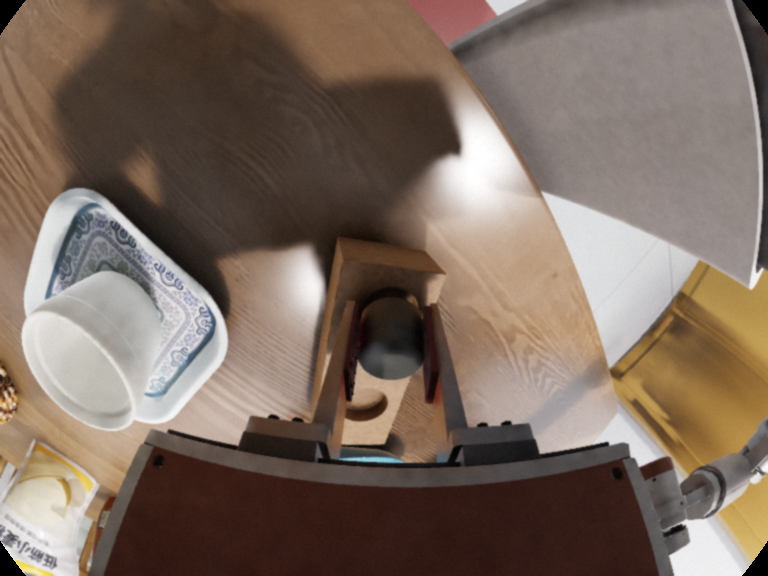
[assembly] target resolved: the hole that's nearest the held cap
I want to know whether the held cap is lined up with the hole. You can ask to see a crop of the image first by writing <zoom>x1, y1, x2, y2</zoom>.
<zoom>310, 240, 460, 390</zoom>
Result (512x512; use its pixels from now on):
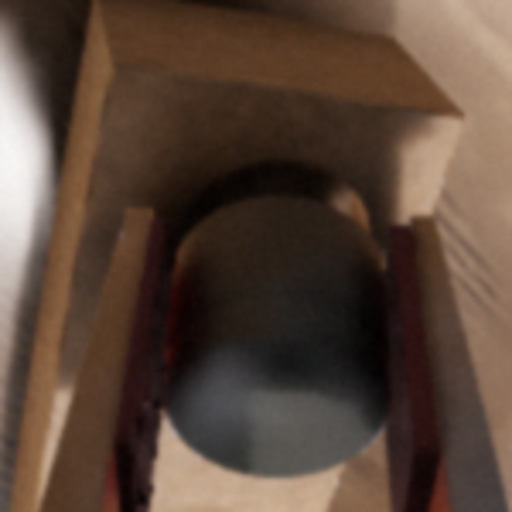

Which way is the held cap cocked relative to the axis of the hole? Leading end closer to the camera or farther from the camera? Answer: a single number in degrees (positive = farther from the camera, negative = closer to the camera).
-5

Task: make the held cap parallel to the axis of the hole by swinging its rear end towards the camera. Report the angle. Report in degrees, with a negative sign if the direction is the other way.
5
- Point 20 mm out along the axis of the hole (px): [300, 327]

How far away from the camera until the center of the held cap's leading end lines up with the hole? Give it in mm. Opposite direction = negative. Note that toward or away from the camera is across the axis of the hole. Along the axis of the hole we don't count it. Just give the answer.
0.2
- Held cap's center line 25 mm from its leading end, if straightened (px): [321, 379]
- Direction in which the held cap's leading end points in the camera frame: [0.03, -0.60, 0.80]
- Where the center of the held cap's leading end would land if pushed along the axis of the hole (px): [269, 252]
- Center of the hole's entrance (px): [270, 253]
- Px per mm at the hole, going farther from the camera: 5.4

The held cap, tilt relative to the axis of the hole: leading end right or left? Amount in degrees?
Right, 16°

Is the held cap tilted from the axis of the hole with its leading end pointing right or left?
Right
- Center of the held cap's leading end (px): [279, 277]
